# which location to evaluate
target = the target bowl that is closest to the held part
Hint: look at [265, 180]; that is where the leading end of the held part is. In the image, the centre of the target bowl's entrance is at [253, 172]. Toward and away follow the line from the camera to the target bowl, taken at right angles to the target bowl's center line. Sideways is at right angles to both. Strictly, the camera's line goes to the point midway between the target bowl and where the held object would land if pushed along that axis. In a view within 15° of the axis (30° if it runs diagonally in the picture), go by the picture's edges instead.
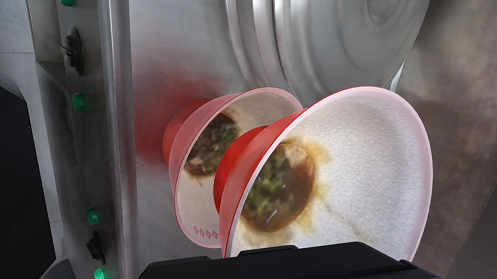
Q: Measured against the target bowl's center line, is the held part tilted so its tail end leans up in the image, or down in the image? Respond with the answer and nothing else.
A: up

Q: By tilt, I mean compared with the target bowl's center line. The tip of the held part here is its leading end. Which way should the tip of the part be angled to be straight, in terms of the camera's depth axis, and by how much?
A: Toward the camera, 16°

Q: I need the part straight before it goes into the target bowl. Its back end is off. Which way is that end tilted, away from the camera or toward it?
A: Toward the camera.

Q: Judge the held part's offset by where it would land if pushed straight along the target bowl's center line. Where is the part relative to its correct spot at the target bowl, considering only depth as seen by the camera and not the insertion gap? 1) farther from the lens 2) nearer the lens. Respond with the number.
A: 2
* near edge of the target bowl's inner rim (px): [198, 136]
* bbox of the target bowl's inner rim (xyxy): [178, 90, 307, 245]
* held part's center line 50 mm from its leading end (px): [301, 201]
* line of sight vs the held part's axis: 39°
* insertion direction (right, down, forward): [-0.66, -0.35, 0.67]
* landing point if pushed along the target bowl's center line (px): [244, 167]
